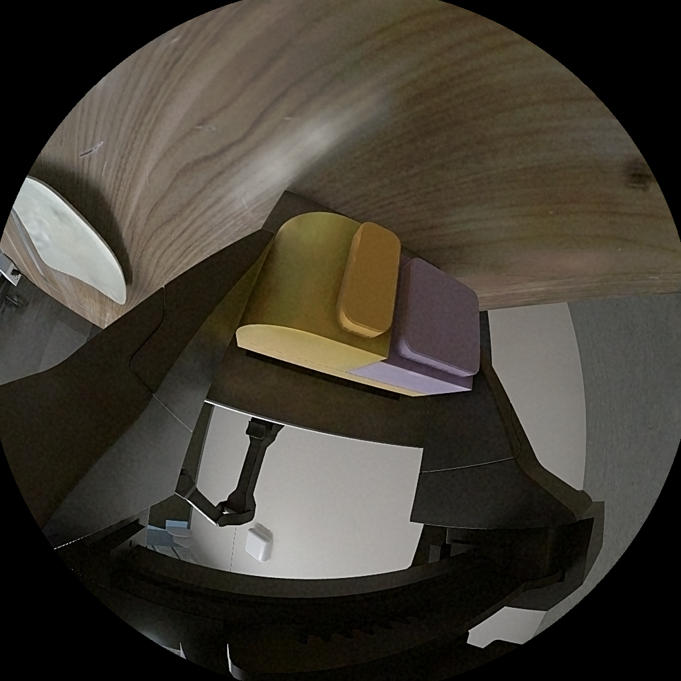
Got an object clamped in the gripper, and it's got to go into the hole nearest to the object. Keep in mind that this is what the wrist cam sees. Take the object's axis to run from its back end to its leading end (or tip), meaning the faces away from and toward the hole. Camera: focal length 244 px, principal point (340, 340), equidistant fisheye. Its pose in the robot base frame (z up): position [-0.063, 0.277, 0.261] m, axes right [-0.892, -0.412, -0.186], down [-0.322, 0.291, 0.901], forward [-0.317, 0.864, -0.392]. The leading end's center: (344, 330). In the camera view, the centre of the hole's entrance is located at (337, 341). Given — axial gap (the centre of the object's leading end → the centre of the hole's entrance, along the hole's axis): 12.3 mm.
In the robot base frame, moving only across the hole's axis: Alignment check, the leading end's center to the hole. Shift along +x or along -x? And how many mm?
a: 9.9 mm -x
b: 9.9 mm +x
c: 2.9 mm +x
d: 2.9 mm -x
d
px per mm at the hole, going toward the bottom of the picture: 2.4
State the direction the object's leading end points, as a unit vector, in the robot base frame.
[-0.04, 1.00, -0.07]
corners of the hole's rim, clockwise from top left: (272, 277), (406, 332), (399, 400), (243, 354)
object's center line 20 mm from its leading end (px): (371, 310)
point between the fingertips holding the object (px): (363, 283)
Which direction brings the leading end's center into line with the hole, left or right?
right
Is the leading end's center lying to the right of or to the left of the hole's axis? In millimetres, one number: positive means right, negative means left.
-3.0
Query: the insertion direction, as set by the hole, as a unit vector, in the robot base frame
[0.00, 1.00, 0.00]
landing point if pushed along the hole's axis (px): (330, 341)
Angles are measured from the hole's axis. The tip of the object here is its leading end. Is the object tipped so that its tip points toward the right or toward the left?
Its tip points toward the right.
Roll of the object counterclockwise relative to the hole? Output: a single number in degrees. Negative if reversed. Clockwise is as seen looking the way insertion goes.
+0.5
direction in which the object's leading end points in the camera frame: [-0.36, 0.24, 0.90]
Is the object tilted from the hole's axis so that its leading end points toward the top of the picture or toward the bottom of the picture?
up
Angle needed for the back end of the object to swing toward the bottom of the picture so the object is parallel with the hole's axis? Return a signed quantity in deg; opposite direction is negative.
-3.5
